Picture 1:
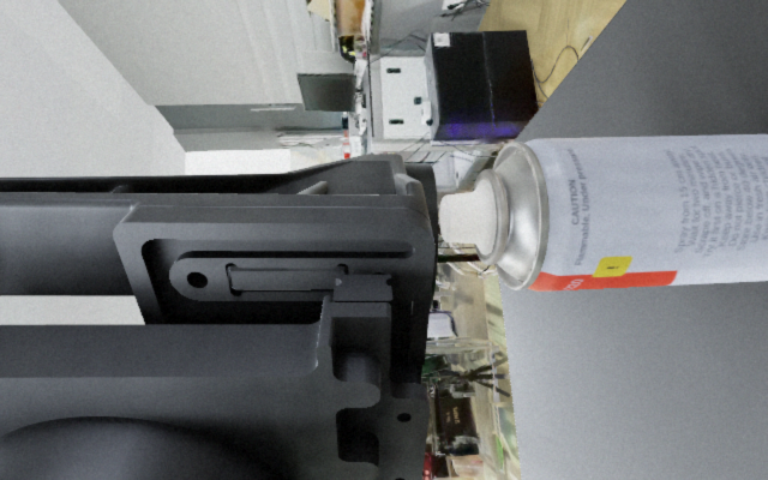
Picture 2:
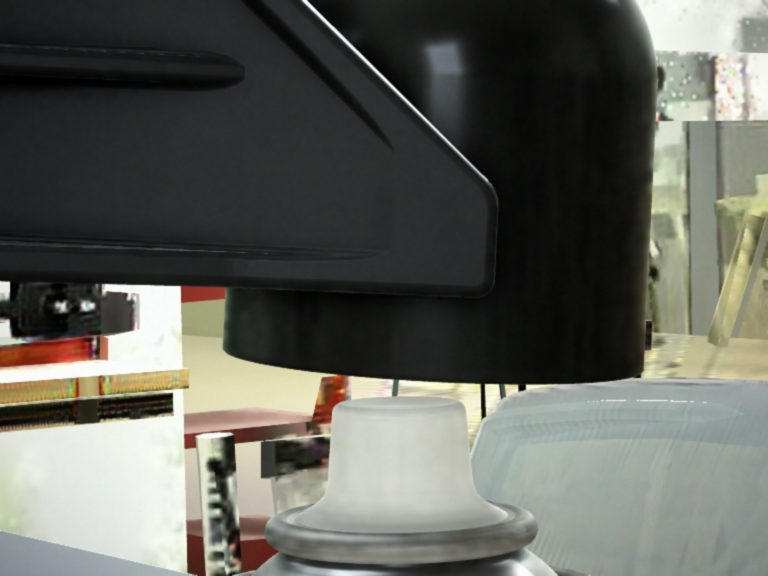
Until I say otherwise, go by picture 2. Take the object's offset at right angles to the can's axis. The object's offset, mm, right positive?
4.3 mm

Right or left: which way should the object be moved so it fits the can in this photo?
left

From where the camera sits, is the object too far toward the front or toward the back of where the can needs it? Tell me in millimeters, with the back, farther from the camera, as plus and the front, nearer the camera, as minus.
+8.9 mm

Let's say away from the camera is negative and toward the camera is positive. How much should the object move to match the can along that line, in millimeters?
+8.9 mm

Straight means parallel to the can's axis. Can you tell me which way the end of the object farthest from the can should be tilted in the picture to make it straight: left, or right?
Left

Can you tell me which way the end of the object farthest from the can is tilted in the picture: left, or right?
Right

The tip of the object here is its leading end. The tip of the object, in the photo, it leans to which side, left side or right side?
left
